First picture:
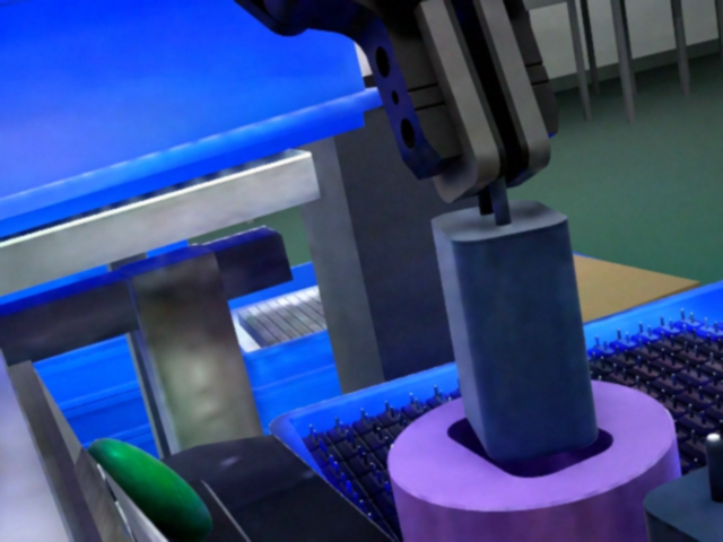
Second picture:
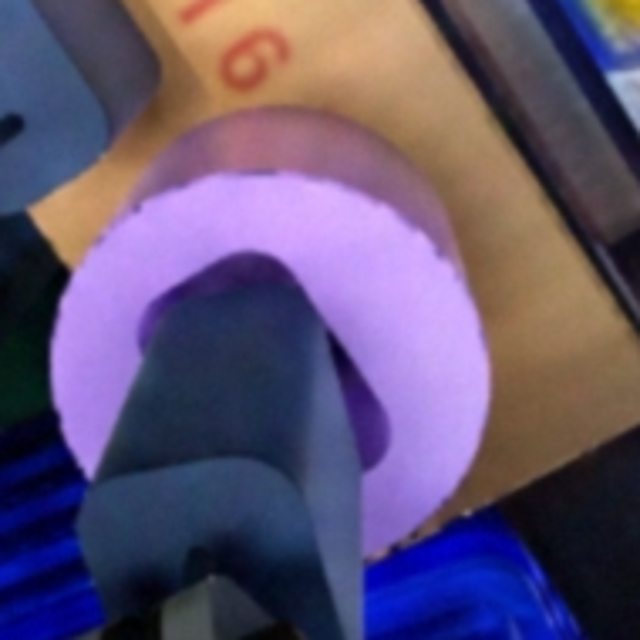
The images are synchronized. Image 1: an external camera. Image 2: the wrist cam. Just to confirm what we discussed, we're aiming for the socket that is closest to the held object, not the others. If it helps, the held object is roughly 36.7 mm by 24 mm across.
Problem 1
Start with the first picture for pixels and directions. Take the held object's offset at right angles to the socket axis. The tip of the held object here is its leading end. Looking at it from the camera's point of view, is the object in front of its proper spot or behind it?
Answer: behind
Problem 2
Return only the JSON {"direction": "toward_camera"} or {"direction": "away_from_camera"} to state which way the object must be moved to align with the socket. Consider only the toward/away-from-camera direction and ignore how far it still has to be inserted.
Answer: {"direction": "toward_camera"}
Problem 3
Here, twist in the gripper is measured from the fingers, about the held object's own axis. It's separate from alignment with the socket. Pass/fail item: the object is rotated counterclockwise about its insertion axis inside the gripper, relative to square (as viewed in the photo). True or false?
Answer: False
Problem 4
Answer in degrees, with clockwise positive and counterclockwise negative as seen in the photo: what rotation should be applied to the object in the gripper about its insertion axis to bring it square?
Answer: -16°
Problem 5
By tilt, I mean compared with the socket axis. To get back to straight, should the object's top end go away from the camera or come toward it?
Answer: Toward
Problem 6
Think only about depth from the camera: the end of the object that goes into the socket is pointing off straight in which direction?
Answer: Toward the camera
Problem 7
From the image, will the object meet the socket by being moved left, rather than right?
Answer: Yes
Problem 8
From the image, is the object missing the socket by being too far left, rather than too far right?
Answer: No
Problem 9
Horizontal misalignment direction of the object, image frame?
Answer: right
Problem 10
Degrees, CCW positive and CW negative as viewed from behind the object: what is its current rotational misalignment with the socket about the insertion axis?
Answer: -19°
